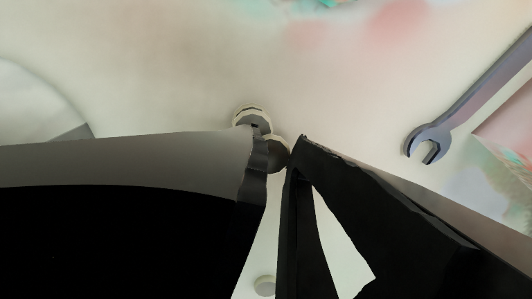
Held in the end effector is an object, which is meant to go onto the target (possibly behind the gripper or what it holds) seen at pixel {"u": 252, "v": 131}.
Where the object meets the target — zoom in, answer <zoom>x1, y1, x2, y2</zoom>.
<zoom>210, 70, 340, 200</zoom>
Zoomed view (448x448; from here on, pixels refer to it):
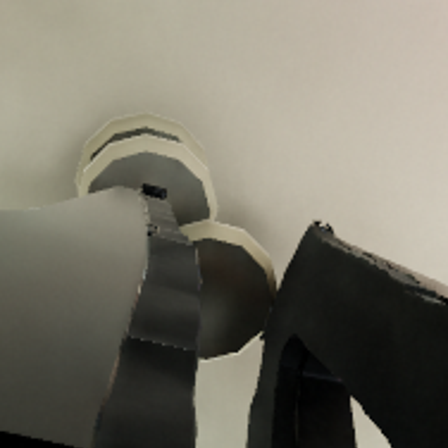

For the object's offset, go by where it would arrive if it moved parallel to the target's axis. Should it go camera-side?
Yes.

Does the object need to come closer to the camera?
Yes.

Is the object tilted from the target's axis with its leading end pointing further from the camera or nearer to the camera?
further

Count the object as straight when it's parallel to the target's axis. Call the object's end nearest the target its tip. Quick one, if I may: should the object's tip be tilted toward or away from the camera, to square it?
Toward

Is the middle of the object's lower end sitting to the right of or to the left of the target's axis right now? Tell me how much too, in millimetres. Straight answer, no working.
right, 5.6 mm

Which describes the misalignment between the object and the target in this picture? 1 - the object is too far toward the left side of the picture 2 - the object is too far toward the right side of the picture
2

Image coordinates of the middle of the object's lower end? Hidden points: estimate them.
(204, 286)

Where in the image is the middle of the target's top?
(147, 212)

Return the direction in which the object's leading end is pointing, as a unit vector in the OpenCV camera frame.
[-0.04, -0.33, 0.94]

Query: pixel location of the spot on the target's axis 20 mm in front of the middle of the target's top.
(149, 290)

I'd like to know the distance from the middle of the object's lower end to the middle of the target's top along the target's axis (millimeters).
2.4 mm

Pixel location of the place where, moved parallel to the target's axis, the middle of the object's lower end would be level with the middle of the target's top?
(203, 277)
